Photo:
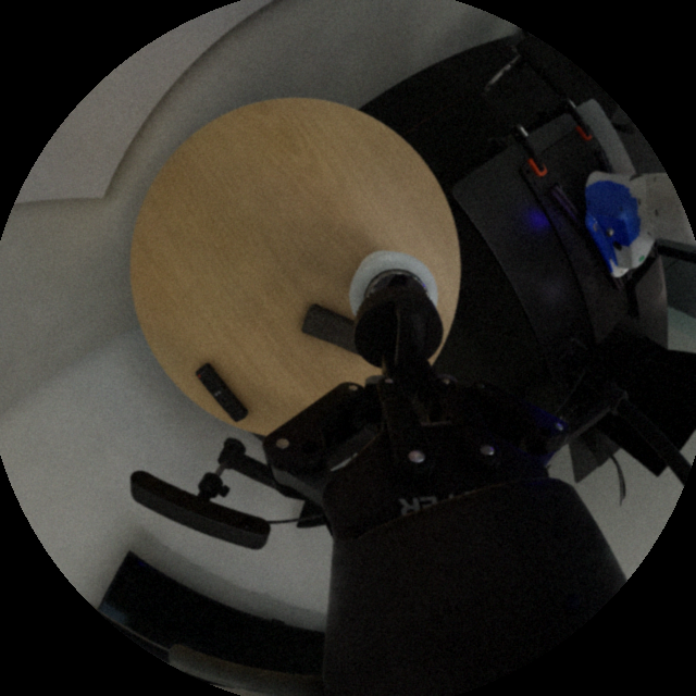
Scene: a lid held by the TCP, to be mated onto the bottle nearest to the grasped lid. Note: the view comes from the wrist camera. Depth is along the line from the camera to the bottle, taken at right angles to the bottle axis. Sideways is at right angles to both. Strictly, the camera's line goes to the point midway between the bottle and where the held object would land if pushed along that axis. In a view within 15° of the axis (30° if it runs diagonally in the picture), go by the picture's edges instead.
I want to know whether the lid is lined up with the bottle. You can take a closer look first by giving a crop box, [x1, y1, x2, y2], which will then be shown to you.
[300, 250, 480, 430]
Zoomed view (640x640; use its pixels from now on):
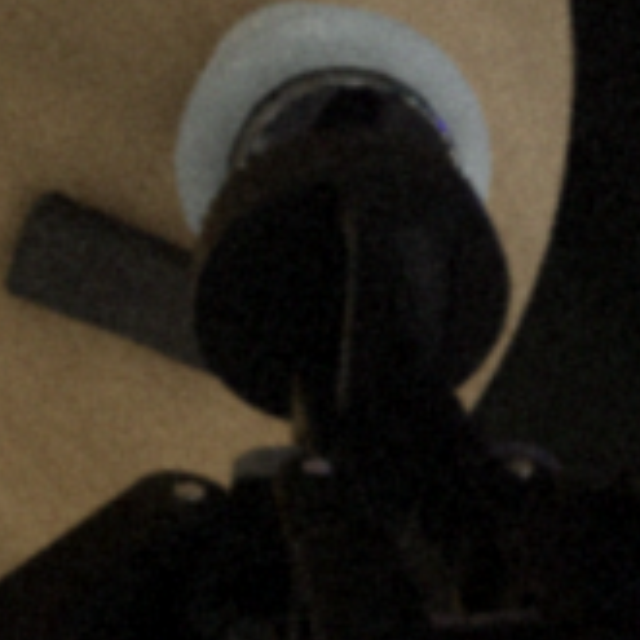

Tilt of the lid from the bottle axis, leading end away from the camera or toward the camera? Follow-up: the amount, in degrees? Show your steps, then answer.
If it were straight, the lid would be seen about 18° from end-on
It's seen about 35° from end-on
Its back end leans 35 - 18 = 17° away from the camera, so its leading end points toward the camera
Final answer: 17° toward

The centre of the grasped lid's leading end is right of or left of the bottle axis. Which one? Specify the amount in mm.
7.1 mm left

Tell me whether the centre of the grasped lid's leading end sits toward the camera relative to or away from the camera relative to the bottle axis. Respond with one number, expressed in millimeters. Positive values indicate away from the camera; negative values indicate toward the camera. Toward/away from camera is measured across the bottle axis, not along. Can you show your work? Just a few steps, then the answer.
Leading end at x=343, y=258, bottle at x=350, y=196
Gap along the axis ≈ 18.5 mm
Pushed straight on, it lands at x=336, y=236
Its miss has a component of 32.5 px away from the camera
Scale that way ≈ 3.92 px/mm
Offset = 32.5 / 3.92 = 8.3 mm
Final answer: 8.3

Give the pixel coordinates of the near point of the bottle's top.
x=304, y=87

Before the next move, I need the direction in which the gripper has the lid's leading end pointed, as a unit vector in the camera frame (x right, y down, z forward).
[0.04, -0.64, 0.76]

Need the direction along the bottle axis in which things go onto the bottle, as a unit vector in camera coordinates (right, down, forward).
[0.08, -0.39, 0.92]

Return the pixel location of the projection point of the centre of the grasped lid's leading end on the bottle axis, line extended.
x=358, y=214
